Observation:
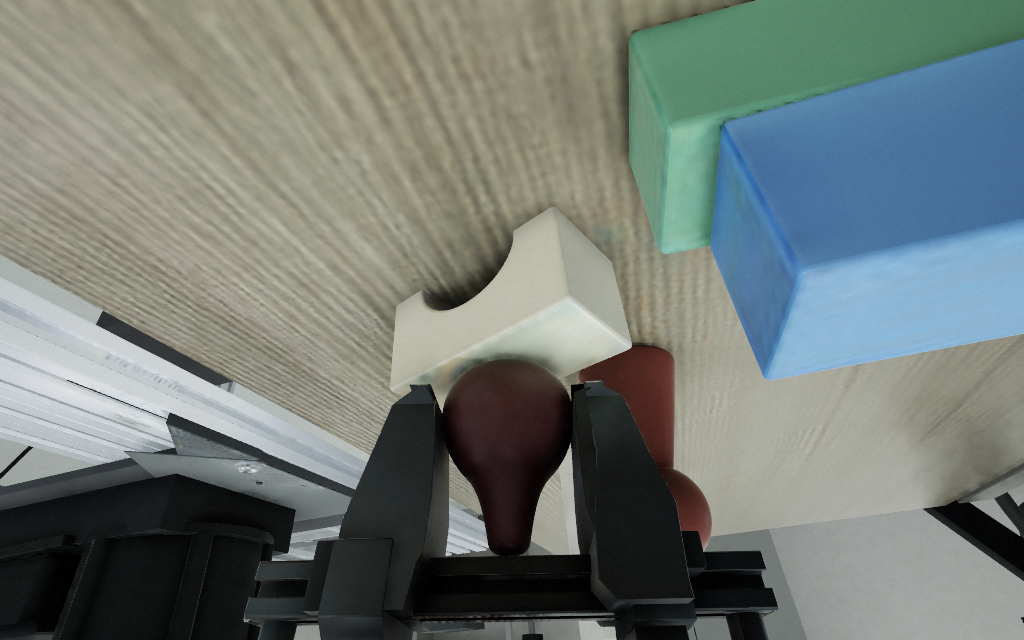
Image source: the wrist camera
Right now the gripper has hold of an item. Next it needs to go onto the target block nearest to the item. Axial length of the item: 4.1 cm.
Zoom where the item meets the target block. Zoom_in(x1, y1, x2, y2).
zoom_in(300, 140, 800, 640)
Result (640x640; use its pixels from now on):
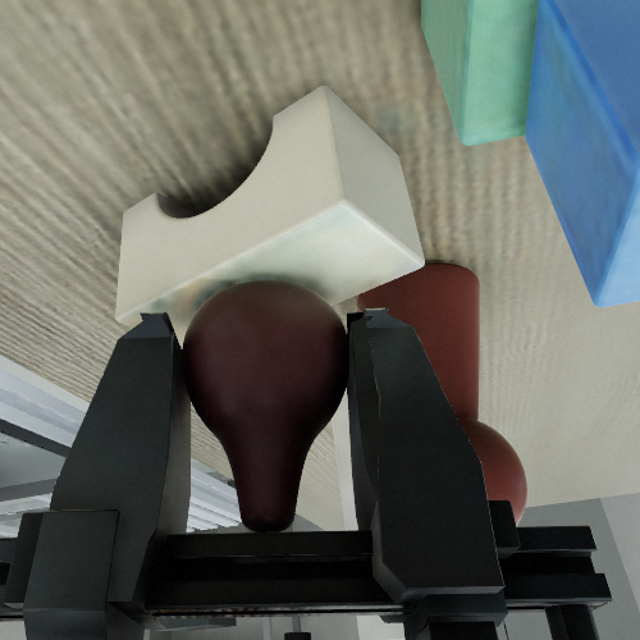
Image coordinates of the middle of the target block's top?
(264, 296)
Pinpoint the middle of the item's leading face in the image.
(265, 320)
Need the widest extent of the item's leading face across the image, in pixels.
143 px
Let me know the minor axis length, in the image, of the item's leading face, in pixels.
78 px
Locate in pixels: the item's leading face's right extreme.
(337, 317)
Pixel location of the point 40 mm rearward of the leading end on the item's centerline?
(267, 527)
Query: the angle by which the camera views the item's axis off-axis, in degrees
57.2°
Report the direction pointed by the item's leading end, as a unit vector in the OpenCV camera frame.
[-0.01, -0.75, 0.66]
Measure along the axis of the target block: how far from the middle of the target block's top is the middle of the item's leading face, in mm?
3.9 mm
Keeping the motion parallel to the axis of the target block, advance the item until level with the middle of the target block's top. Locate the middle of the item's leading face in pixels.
(264, 303)
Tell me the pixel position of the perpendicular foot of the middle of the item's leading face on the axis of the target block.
(265, 313)
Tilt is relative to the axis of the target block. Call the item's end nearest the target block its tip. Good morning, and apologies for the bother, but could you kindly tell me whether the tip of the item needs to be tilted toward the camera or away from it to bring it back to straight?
Toward
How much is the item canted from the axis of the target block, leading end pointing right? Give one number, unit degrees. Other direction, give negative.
3.1
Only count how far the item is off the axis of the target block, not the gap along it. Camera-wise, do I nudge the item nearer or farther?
nearer
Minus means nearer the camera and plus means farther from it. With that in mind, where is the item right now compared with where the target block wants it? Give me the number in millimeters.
+3.1 mm
